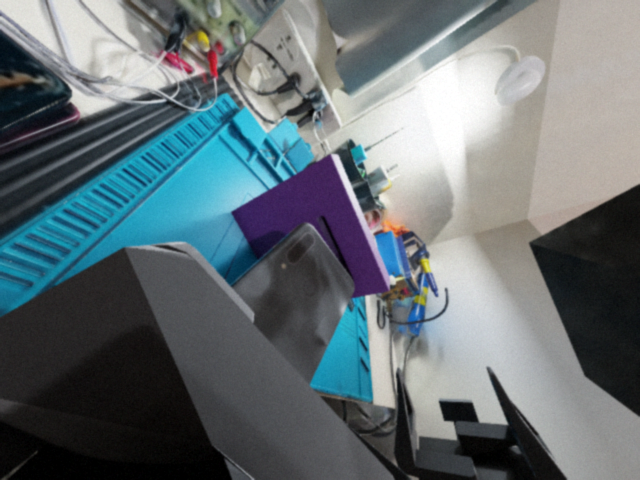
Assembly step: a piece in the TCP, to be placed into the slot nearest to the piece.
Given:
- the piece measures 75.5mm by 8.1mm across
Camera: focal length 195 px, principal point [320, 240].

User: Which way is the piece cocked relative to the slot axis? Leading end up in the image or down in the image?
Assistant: up
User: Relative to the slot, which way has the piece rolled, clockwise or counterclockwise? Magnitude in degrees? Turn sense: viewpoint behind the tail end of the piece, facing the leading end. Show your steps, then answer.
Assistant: Across its leading end, its midline runs from [308, 223] to [352, 282]
Matched to the slot, that would run from [312, 221] to [347, 282]
So it's rolled about 8° counterclockwise
So: 8° counterclockwise
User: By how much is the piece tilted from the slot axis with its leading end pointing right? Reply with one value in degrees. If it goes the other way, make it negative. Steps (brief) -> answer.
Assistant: Leading end at [331, 254]
50 mm back along its center line: [300, 296]
If it were straight, that would be at [309, 286]
The difference has a component of 11.2 px left
At about 1.41 px/mm, that's 11.2 / 1.41 = 7.9 mm
Its tail end leans asin(7.9 / 50) = 9° that way, so its leading end points right
So: 9
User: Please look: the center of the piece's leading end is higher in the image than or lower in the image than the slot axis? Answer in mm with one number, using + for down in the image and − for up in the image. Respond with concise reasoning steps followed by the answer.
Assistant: Leading end at [331, 254], slot at [336, 251]
Gap along the axis ≈ 23.6 mm
Pushed straight in, it lands at [338, 244]
Its miss has a component of 7.3 px up in the image
Scale that way ≈ 0.93 px/mm
Offset = 7.3 / 0.93 = 7.8 mm
So: -7.8
